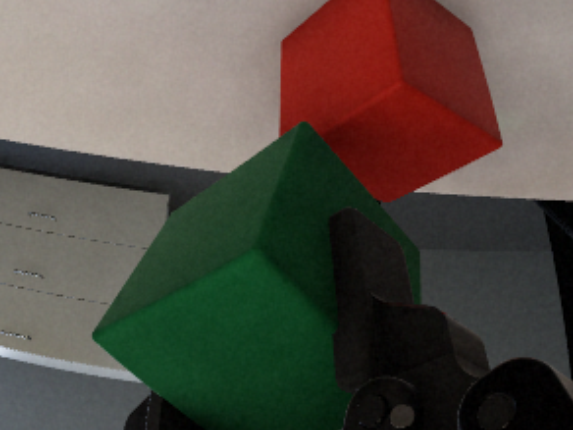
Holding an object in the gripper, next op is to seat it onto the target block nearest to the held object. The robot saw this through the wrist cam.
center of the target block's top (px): [393, 156]
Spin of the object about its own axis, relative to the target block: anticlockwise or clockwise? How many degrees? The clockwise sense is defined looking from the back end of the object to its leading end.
clockwise, 7°
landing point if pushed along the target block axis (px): [293, 154]
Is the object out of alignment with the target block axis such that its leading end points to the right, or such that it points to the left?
right
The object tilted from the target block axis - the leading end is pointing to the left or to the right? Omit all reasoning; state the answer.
right
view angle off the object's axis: 39°
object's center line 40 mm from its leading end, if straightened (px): [289, 382]
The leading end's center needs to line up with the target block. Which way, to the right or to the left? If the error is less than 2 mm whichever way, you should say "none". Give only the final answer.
right
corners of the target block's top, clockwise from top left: [275, 162], [401, 83], [506, 147], [387, 205]
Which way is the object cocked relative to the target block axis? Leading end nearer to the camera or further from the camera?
further
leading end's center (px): [292, 233]
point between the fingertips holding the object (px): [275, 269]
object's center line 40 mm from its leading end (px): [257, 345]
